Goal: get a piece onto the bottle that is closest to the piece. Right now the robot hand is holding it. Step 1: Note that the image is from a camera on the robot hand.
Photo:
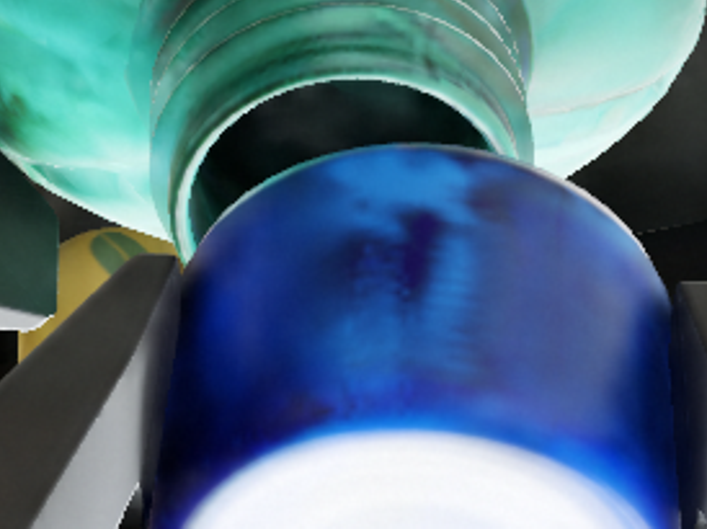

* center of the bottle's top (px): (347, 213)
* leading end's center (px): (422, 326)
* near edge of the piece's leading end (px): (401, 137)
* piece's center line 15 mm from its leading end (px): (415, 514)
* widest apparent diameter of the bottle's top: 359 px
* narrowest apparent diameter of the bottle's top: 279 px
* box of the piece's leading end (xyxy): [176, 137, 671, 489]
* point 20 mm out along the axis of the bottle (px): (367, 418)
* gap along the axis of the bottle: 12.0 mm

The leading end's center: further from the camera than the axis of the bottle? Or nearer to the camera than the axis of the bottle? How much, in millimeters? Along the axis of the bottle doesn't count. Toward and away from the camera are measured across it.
further, 0.6 mm

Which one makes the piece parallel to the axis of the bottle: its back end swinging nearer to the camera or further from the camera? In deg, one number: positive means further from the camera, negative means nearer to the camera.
-3

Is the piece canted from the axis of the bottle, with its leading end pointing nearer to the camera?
yes

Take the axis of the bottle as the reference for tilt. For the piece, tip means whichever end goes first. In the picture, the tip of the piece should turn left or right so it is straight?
left

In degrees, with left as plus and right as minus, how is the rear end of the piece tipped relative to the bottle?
+8°
